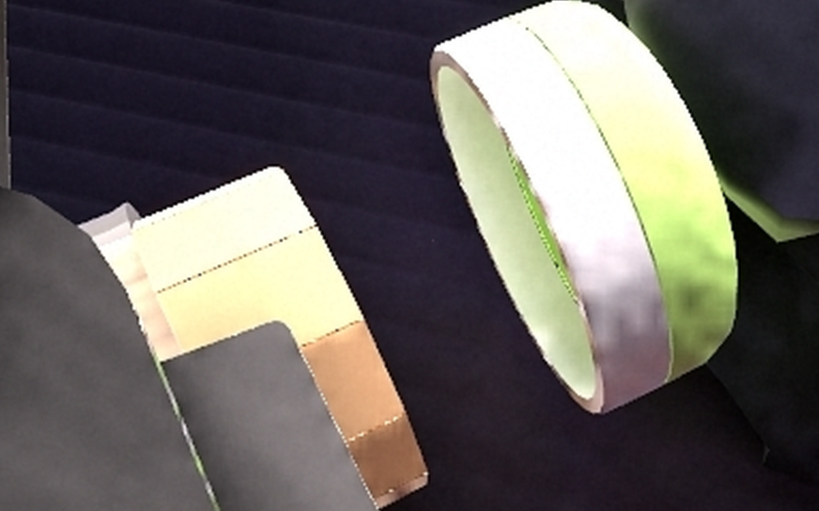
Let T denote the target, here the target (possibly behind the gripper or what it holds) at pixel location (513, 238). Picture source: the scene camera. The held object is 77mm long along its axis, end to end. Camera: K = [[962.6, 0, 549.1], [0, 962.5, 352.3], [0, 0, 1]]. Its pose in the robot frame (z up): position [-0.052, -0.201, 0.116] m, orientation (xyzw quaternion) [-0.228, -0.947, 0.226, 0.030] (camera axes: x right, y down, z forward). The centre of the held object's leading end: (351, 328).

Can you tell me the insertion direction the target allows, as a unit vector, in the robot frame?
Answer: [-1.00, 0.00, 0.00]
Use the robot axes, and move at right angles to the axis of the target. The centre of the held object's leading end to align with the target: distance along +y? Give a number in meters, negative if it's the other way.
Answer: -0.0009
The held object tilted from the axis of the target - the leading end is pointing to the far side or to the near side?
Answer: far side
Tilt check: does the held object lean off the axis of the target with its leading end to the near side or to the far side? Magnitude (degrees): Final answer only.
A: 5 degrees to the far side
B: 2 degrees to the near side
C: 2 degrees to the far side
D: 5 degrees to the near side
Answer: A
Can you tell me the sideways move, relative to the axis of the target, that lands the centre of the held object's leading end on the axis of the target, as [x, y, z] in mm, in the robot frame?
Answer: [0.0, -0.9, 1.9]
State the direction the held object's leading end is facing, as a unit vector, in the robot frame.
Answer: [-1.00, -0.05, -0.07]
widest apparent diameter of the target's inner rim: 362 px
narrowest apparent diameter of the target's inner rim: 62 px
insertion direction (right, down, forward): [0.89, -0.42, 0.16]
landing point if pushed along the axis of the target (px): (517, 253)
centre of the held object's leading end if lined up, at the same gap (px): (344, 314)
